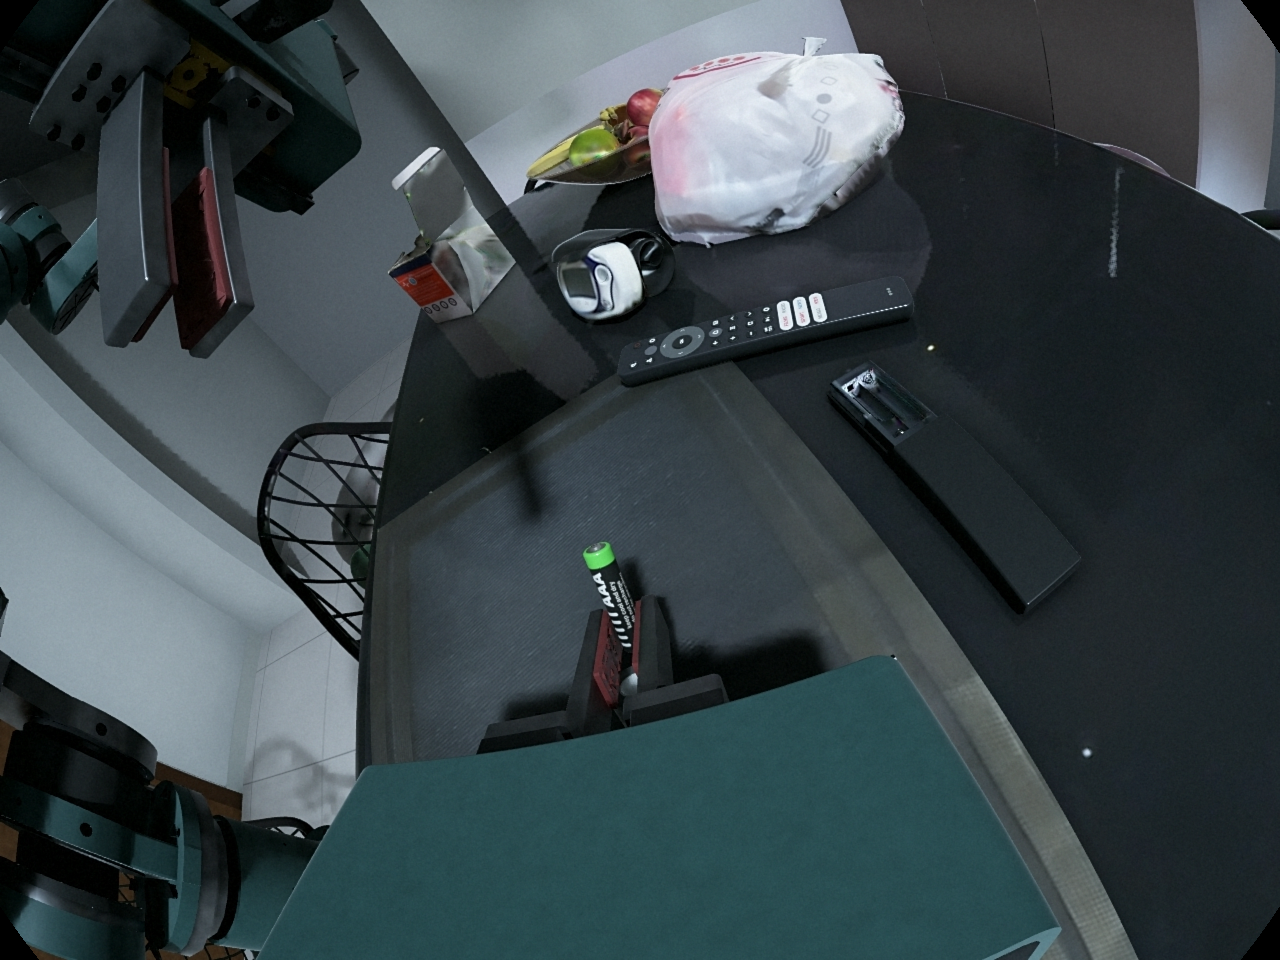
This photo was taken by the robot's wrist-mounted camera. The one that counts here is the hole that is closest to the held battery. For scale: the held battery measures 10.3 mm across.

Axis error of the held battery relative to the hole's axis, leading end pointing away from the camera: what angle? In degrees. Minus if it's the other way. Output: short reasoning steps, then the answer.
If it were straight, the held battery would be seen about 56° from end-on
It's seen about 59° from end-on
Its tail end leans 59 - 56 = 3° farther from the camera, so its leading end points closer to the camera
Answer: -3
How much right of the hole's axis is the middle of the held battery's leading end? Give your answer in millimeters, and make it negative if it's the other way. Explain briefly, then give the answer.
Leading end at (636, 645), hole at (635, 684)
Gap along the axis ≈ 14.3 mm
Pushed straight in, it lands at (651, 671)
Its miss has a component of 19.9 px right
Scale that way ≈ 2.52 px/mm
Offset = 19.9 / 2.52 = 7.9 mm
Answer: +7.9
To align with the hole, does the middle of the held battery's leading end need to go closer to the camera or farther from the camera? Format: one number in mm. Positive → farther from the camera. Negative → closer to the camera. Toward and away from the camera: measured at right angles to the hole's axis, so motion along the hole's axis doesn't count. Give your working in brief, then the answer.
Leading end at (636, 645), hole at (635, 684)
Gap along the axis ≈ 14.3 mm
Pushed straight in, it lands at (651, 671)
Its miss has a component of 3.6 px farther from the camera
Scale that way ≈ 1.5 px/mm
Offset = 3.6 / 1.5 = 2.4 mm
Answer: -2.4
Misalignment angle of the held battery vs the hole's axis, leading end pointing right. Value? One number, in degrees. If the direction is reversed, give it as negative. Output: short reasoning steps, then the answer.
Leading end at (636, 645)
30 mm back along its center line: (609, 579)
If it were straight, that would be at (603, 584)
The difference has a component of 7.1 px right
At about 2.76 px/mm, that's 7.1 / 2.76 = 2.6 mm
Its tail end leans asin(2.6 / 30) = 5° that way, so its leading end points left
Answer: -5
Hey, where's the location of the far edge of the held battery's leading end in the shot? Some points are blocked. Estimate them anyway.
(633, 639)
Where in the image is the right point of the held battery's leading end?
(648, 640)
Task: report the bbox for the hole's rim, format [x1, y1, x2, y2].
[621, 673, 649, 695]
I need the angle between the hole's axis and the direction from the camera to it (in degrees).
53
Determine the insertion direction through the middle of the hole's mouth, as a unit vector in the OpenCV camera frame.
[0.39, 0.87, 0.30]
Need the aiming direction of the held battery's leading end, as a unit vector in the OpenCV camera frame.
[0.33, 0.91, 0.24]
